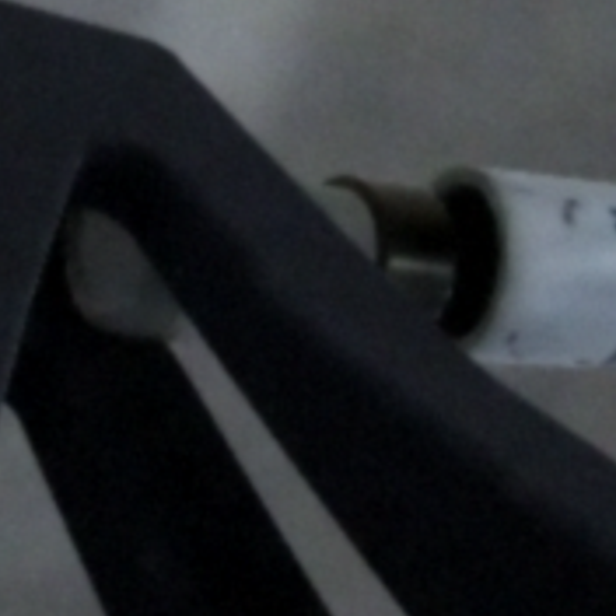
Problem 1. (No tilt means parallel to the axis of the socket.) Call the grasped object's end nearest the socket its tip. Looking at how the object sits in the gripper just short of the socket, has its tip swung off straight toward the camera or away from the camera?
Its tip has swung 6.7° away from the camera.

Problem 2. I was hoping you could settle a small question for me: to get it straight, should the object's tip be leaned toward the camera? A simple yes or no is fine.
Yes

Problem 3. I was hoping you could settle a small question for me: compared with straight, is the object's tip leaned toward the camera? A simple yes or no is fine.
No
